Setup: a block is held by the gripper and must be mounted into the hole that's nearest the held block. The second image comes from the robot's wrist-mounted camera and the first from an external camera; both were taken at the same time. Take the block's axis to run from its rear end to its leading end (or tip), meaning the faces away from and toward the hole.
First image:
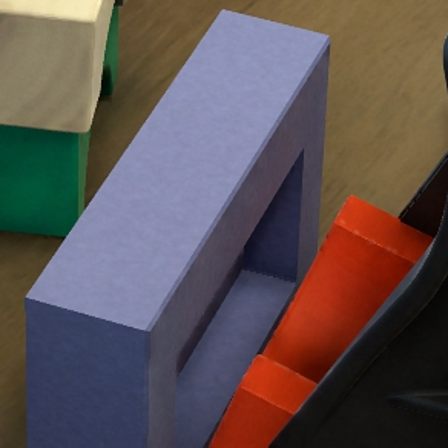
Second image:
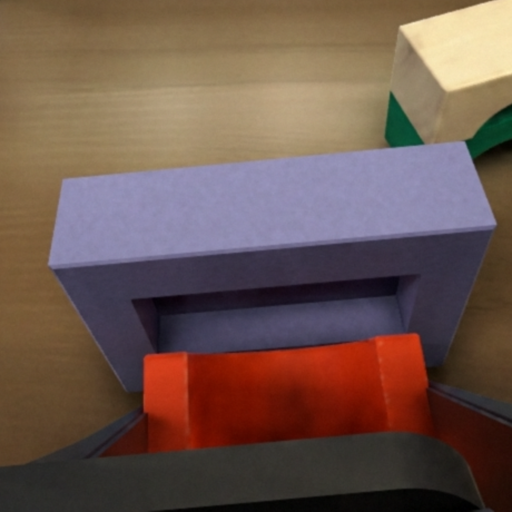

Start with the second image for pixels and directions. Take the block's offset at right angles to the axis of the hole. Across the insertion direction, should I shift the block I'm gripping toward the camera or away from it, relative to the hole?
I should shift it toward the camera.

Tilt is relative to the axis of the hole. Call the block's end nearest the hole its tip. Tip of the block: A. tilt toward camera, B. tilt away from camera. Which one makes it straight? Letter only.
B
